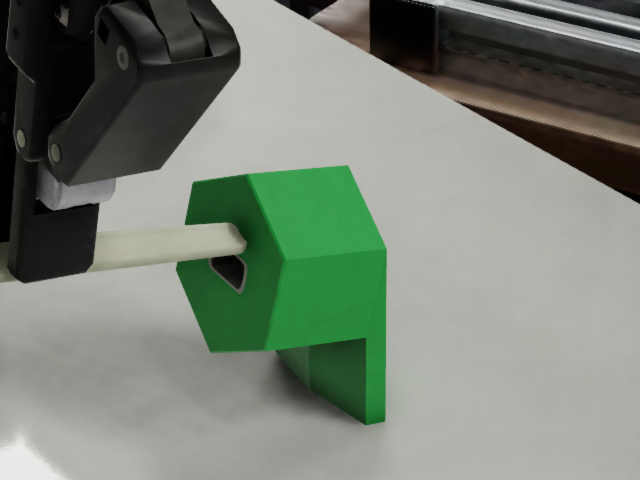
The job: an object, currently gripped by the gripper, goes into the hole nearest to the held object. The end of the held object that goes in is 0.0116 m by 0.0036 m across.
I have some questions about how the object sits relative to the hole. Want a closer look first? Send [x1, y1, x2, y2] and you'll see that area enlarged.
[110, 100, 340, 330]
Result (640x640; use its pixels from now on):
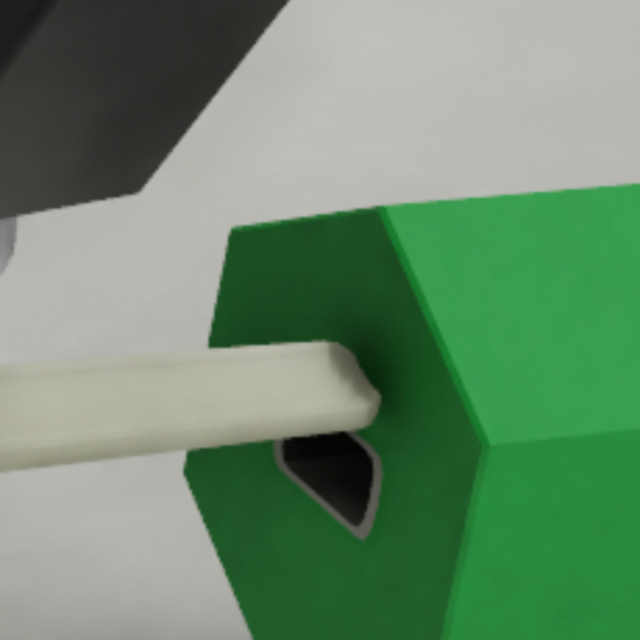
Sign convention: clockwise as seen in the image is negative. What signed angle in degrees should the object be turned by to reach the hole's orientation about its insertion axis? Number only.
16.1
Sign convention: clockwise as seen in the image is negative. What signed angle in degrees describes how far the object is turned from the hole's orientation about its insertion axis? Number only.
-16.1
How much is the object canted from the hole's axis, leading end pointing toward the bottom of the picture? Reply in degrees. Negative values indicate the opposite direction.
0.4
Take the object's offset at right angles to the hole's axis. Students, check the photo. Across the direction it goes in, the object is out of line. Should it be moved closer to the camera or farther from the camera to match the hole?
Farther
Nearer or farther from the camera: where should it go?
farther
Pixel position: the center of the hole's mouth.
(327, 459)
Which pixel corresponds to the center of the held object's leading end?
(363, 383)
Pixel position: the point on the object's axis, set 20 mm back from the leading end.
(188, 399)
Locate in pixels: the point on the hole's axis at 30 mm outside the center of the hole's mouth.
(69, 488)
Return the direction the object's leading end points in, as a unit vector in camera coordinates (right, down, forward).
[0.83, -0.08, 0.55]
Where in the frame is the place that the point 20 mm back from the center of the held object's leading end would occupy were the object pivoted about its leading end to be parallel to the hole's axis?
(191, 401)
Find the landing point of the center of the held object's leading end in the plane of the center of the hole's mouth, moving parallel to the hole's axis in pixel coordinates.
(368, 382)
